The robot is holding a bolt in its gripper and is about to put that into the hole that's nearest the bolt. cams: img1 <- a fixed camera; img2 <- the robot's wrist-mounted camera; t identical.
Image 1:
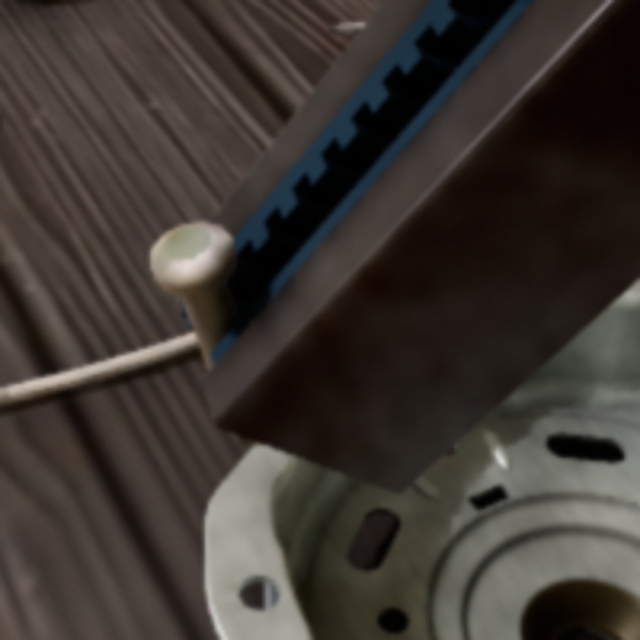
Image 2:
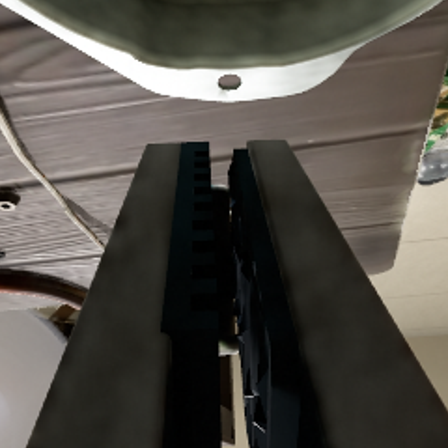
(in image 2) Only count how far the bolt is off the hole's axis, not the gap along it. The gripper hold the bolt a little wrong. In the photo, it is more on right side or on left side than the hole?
Left side
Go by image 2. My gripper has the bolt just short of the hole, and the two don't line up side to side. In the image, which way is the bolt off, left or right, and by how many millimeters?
Left, 3 mm
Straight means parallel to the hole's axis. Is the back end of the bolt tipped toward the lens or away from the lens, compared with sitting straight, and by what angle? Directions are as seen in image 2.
Away from the lens, 15°
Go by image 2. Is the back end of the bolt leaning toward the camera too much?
No
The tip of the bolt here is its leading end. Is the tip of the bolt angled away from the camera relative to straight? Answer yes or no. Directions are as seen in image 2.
no
